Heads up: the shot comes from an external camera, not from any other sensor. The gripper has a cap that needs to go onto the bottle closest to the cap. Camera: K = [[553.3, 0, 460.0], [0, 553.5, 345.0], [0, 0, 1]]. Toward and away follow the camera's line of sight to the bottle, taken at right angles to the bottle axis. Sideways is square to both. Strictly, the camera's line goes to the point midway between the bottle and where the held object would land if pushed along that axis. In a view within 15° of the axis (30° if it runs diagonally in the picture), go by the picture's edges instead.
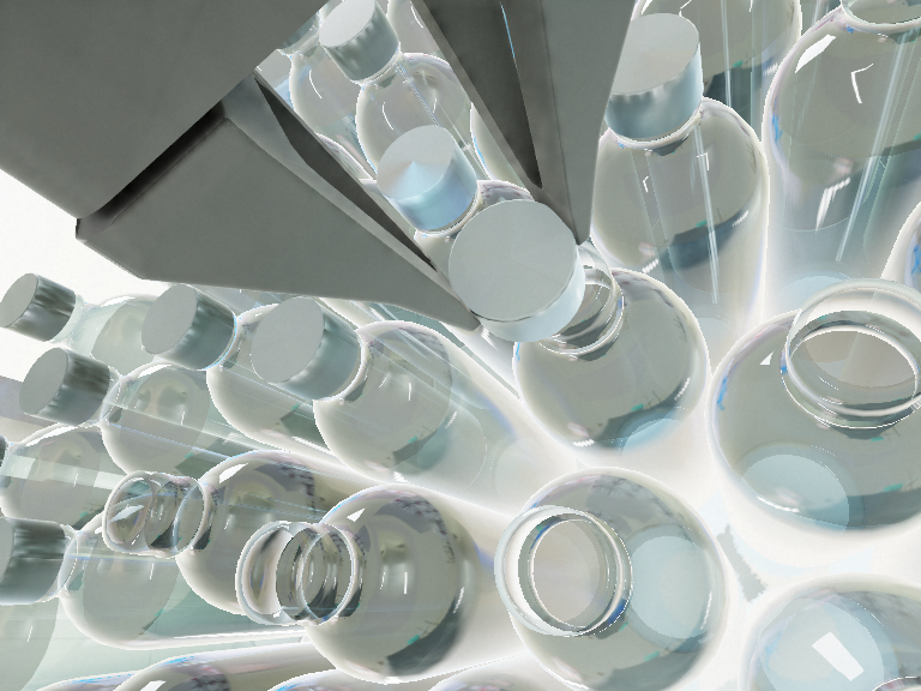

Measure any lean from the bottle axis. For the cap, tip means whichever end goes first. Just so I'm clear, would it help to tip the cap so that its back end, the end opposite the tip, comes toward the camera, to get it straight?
No

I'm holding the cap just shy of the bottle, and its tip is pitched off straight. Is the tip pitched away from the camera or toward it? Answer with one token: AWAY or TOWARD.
AWAY

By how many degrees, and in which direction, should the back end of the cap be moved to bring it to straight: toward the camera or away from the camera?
11°, away from the camera

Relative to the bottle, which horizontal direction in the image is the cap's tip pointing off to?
Left

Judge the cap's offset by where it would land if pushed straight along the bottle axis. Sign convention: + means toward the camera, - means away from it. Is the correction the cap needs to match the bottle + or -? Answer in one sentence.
The correction is -.

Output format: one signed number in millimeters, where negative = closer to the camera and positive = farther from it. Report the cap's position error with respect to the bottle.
-1.0

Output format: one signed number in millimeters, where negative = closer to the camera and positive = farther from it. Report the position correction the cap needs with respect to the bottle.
1.0

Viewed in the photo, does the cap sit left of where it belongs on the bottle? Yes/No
Yes
